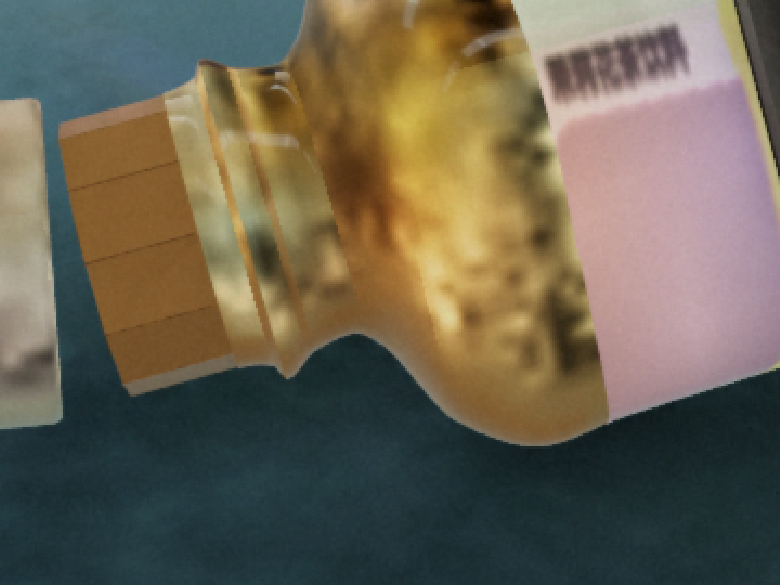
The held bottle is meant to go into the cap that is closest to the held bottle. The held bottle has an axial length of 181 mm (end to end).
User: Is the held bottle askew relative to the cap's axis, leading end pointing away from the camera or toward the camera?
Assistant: Away
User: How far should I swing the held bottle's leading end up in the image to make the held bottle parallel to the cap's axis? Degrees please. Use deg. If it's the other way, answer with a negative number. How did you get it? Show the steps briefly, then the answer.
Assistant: Leading end at (94, 259)
50 mm back along its center line: (478, 150)
If it were straight, that would be at (487, 225)
The difference has a component of 74.9 px up in the image
At about 7.91 px/mm, that's 74.9 / 7.91 = 9.5 mm
Its back end leans asin(9.5 / 50) = 11° that way, so its leading end points down in the image
Answer: 11
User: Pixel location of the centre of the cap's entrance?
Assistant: (51, 259)
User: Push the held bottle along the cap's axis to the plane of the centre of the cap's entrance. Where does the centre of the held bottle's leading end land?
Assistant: (52, 263)
